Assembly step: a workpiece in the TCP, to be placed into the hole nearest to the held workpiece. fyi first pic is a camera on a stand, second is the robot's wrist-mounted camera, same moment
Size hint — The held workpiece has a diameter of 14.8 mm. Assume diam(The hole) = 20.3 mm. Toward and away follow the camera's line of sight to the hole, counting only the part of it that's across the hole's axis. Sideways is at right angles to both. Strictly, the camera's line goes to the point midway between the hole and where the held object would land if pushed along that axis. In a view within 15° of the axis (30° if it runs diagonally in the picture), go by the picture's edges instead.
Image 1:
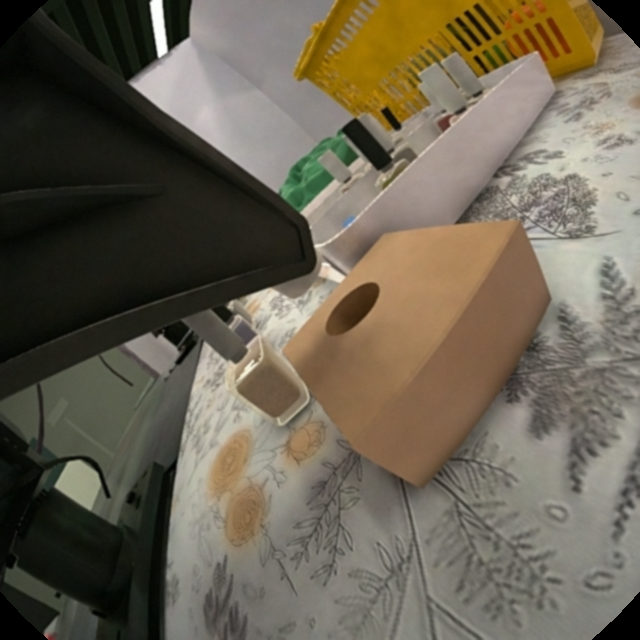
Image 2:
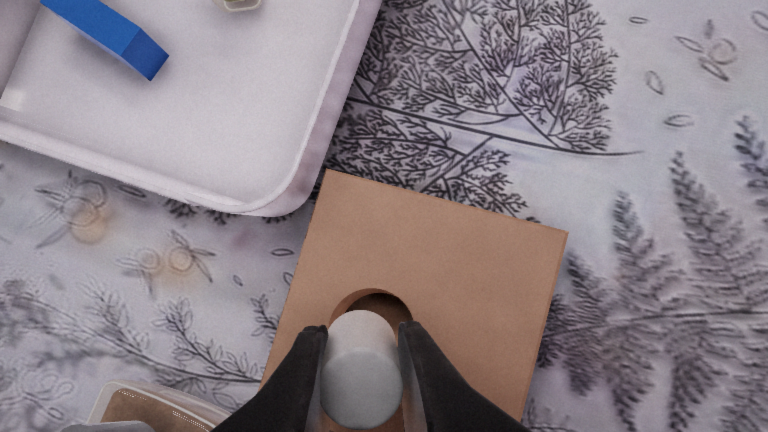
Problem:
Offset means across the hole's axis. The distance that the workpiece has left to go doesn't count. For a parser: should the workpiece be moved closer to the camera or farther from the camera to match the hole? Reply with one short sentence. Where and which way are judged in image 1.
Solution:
It should be moved farther from the camera.

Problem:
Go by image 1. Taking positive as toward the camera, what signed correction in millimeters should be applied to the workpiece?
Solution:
-1.4 mm

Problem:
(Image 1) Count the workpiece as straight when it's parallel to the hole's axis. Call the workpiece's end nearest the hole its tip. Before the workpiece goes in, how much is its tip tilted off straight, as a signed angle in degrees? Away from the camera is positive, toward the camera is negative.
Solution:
+15°

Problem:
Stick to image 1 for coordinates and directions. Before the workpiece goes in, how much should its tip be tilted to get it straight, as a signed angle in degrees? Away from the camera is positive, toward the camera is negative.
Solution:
-15°

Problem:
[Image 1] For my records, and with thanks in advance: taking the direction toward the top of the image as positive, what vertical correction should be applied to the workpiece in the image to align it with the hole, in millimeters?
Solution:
+2.6 mm

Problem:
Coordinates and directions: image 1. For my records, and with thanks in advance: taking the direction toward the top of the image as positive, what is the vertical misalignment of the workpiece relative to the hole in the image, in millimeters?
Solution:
-2.6 mm

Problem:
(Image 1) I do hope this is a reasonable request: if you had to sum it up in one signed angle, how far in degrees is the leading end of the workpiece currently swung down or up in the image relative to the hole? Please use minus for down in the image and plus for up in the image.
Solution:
+10°
